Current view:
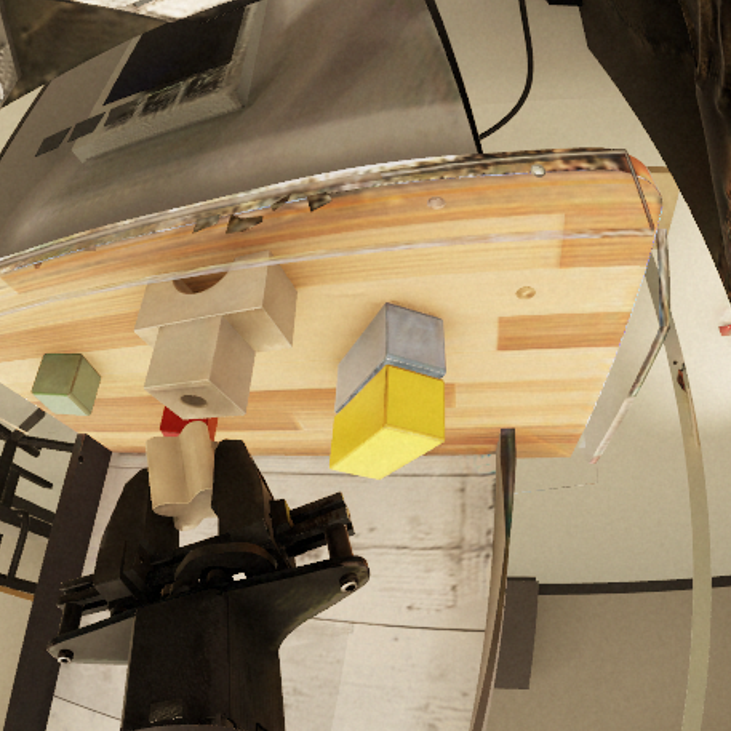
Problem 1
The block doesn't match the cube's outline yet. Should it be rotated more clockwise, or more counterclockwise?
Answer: It should be rotated more counterclockwise.
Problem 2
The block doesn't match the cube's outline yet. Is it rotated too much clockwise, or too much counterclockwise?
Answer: It's rotated too much clockwise.
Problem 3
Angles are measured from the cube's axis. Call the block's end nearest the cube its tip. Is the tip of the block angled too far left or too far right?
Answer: Too far left
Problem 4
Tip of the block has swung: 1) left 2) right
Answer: 1
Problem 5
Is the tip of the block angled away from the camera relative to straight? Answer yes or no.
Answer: yes
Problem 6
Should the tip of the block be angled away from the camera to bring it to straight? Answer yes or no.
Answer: no
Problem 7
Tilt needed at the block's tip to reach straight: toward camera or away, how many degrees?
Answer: Toward, 17°
